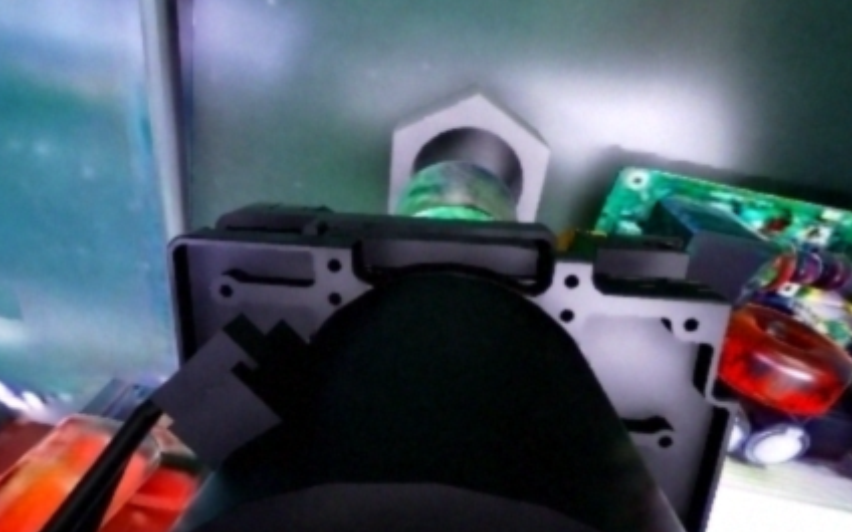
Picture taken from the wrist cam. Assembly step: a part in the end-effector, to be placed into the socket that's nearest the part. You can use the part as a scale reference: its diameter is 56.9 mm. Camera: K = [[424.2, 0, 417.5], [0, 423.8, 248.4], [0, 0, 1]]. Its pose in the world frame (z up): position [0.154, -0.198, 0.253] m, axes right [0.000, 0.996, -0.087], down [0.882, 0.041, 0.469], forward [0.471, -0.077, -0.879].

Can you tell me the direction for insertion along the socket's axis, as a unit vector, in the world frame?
[0.00, 0.00, -1.00]
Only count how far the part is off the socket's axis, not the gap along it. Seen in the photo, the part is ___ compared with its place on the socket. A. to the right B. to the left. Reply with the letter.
B
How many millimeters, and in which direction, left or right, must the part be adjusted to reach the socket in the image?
5.0 mm, right
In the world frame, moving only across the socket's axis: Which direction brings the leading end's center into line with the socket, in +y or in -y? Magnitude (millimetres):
+y, 4.6 mm
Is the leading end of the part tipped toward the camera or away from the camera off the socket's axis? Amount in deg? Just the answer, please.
toward, 1°
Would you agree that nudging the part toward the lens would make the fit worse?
No
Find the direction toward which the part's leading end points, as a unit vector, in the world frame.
[-0.02, 0.02, -1.00]
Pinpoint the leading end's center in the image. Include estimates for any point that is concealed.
(455, 218)
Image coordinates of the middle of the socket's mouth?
(465, 184)
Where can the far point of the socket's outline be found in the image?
(465, 235)
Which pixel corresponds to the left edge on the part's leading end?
(395, 218)
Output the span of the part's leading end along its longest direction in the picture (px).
120 px
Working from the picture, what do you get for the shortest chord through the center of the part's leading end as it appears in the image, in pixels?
109 px
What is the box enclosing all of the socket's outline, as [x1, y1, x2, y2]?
[408, 126, 523, 235]
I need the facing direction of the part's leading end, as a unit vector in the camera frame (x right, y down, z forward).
[0.11, -0.48, 0.87]
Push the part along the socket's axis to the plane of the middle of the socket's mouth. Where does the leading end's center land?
(455, 199)
